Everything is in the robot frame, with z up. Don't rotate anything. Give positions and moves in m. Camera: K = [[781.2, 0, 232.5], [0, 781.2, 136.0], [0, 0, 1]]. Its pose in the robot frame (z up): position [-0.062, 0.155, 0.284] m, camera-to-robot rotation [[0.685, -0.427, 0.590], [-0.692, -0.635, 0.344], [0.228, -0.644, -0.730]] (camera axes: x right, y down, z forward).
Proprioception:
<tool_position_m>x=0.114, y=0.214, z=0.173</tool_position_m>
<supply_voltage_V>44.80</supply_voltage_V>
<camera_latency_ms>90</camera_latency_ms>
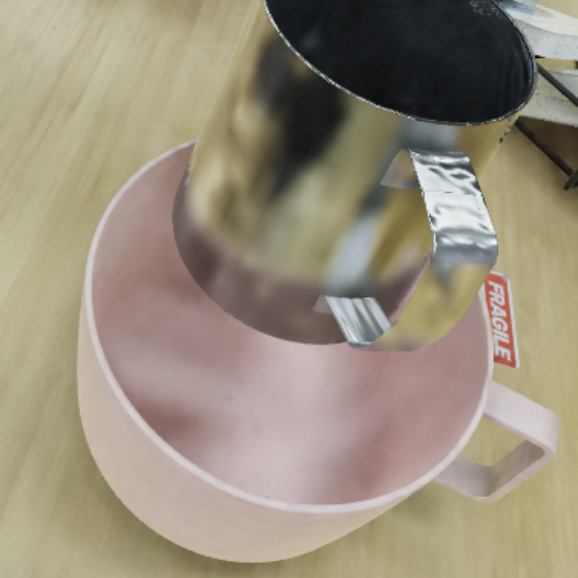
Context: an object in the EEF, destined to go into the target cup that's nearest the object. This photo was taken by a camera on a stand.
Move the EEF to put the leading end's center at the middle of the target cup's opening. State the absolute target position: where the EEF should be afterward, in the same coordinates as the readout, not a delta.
x=0.105, y=0.202, z=0.168
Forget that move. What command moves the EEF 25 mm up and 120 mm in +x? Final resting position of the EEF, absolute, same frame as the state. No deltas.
x=0.234, y=0.214, z=0.198
